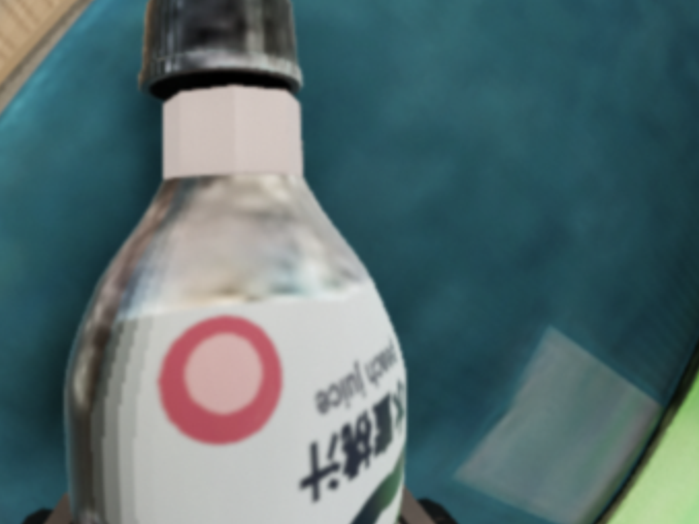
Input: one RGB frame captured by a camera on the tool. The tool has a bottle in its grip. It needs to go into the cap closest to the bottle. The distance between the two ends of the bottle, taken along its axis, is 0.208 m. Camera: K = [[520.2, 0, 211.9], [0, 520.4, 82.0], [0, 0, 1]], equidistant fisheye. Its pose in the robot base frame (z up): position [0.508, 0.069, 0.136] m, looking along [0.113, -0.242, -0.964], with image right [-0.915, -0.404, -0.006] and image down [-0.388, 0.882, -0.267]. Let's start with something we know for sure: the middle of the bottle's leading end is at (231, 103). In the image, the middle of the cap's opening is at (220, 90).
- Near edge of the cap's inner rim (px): (219, 69)
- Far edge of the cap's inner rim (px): (221, 106)
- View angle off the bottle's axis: 77°
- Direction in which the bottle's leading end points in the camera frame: [-0.01, -0.96, 0.27]
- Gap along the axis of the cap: 2 mm
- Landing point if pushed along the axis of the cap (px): (231, 91)
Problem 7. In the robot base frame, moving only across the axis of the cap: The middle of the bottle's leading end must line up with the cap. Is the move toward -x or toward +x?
+x
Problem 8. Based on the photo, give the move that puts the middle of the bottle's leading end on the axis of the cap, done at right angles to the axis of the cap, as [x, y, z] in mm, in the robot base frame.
[2.1, 0.9, 0.8]
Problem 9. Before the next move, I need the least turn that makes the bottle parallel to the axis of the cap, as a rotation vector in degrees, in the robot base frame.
[0, 0, 0]
